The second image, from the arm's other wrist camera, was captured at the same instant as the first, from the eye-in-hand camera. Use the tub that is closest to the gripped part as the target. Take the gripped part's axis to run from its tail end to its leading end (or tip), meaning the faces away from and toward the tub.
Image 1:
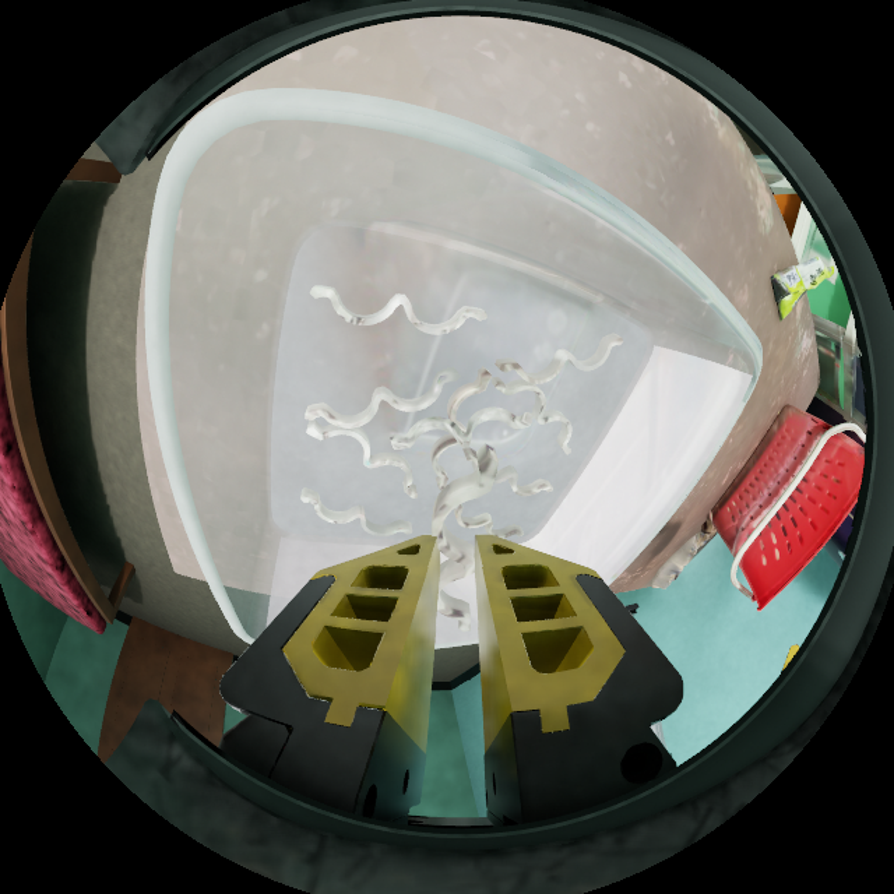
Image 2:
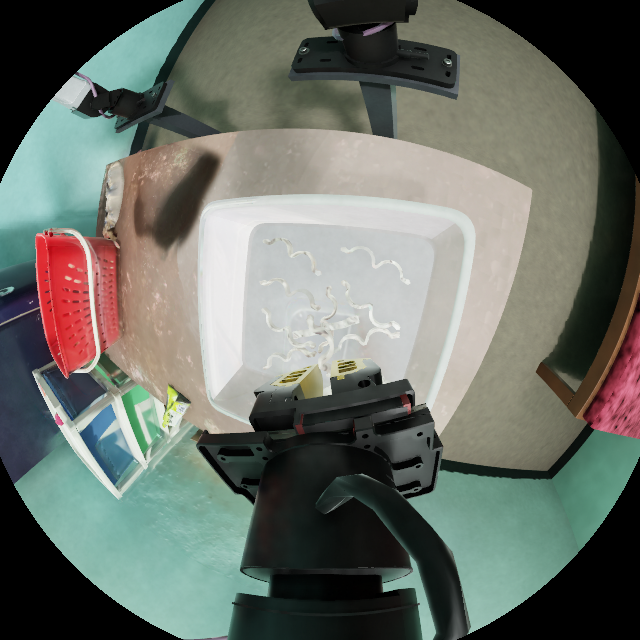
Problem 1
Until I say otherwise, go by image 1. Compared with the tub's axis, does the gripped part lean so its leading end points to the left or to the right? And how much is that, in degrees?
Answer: 10° right
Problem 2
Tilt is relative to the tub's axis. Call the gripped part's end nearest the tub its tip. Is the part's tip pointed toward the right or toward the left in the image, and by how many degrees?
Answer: Toward the right, 10°
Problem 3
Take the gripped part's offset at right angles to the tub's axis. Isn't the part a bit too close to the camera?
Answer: Yes
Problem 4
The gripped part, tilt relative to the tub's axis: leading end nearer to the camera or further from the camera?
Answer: Further
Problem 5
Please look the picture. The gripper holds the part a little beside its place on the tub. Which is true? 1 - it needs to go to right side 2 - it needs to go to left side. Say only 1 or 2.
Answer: 1
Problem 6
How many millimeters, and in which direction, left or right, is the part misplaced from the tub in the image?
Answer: 18.0 mm, left
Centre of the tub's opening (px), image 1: (506, 537)
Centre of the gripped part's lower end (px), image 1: (456, 550)
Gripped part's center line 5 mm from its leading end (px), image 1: (456, 561)
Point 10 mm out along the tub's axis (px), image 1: (515, 558)
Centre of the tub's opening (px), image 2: (300, 343)
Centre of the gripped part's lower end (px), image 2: (326, 359)
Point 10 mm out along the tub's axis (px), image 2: (296, 347)
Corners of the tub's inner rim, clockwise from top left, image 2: (201, 210), (466, 222), (402, 463), (211, 406)
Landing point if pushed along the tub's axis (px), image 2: (329, 355)
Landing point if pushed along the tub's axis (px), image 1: (449, 529)
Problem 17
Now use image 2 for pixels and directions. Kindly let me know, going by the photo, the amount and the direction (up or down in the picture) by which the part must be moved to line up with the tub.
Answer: Up, 7.3 mm
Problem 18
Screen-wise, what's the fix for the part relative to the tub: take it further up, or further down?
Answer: Take it further up on the screen.
